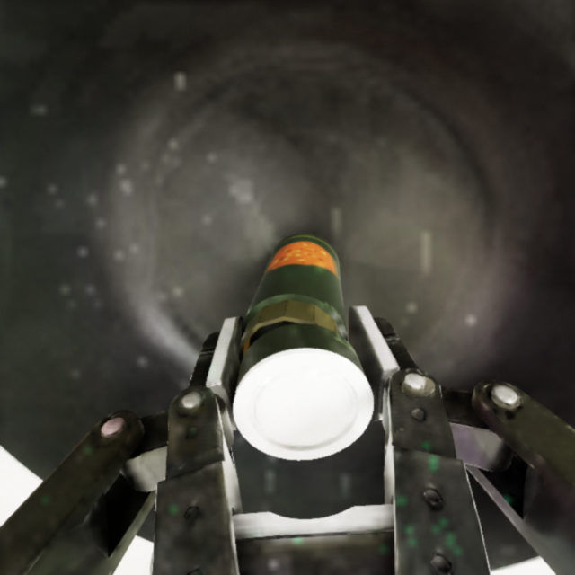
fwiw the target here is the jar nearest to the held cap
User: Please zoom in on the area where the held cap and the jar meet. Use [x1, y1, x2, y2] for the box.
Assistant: [170, 260, 420, 510]
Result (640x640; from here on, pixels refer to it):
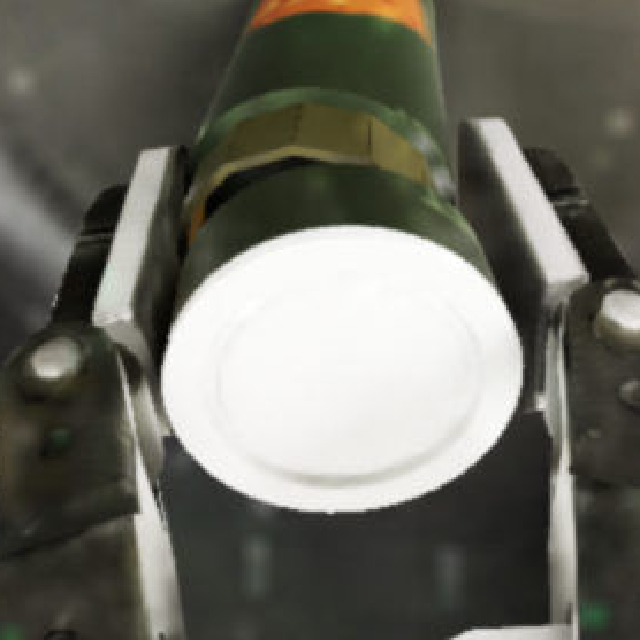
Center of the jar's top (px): (309, 262)
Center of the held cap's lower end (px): (334, 300)
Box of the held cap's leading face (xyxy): [178, 163, 488, 419]
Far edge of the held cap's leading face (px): (319, 419)
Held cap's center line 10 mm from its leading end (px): (340, 356)
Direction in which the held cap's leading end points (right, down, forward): [-0.03, -0.37, 0.93]
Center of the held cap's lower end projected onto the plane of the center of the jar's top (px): (336, 277)
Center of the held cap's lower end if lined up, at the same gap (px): (305, 285)
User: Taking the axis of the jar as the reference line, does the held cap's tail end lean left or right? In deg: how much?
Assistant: 7.7 degrees right
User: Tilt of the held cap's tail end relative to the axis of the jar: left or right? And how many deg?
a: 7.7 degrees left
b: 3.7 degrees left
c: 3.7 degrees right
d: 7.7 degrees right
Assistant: d
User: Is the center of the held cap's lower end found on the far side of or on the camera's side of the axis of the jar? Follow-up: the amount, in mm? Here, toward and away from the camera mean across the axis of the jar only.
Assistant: 2 mm to the far side
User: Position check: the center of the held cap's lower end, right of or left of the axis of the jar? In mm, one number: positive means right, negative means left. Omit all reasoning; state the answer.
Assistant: 4
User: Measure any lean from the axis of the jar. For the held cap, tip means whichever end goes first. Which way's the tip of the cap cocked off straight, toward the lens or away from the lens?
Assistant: Away
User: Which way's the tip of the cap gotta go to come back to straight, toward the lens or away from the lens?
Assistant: Toward
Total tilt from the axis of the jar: 9.6 degrees
